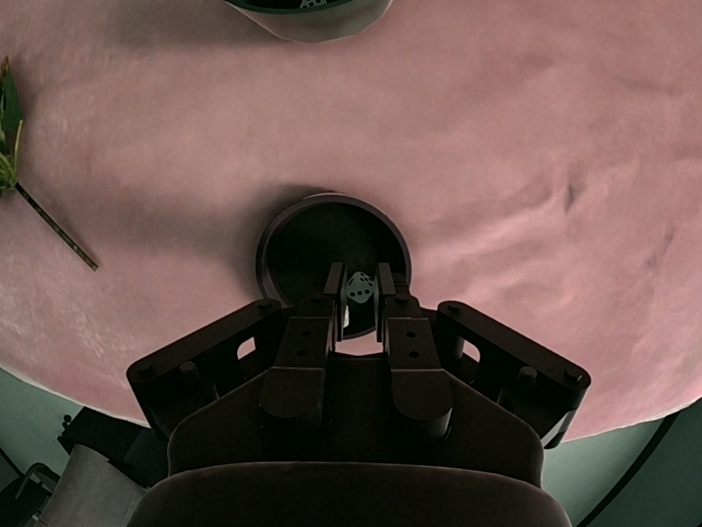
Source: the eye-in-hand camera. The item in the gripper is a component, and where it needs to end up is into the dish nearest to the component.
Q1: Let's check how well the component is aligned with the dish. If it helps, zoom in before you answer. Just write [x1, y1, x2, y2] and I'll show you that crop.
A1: [180, 80, 520, 420]
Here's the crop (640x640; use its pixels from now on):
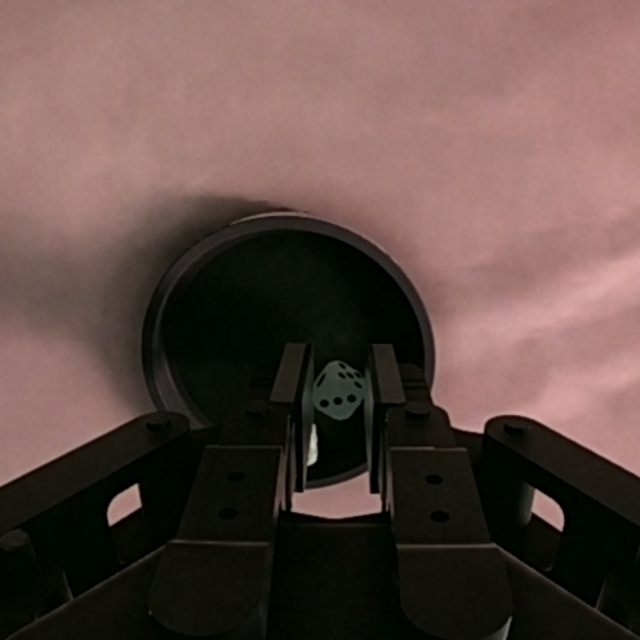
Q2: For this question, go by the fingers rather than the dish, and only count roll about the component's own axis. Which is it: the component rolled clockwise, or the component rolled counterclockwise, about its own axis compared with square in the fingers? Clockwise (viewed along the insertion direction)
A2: clockwise
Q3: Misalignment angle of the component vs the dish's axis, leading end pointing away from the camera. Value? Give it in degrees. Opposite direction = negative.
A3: -5
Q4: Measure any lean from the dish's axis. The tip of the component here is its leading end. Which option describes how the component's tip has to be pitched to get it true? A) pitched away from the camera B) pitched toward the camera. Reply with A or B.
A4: A
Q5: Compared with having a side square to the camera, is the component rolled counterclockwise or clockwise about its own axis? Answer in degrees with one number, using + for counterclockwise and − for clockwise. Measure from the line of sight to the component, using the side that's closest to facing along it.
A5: -31
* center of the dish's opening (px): (285, 366)
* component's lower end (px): (339, 380)
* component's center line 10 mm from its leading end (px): (338, 399)
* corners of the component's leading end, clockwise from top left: (333, 355), (367, 375), (344, 403), (311, 384)
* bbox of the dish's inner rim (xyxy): [152, 229, 423, 481]
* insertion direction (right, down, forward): [0.05, -0.37, 0.93]
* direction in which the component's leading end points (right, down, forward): [0.05, -0.44, 0.90]
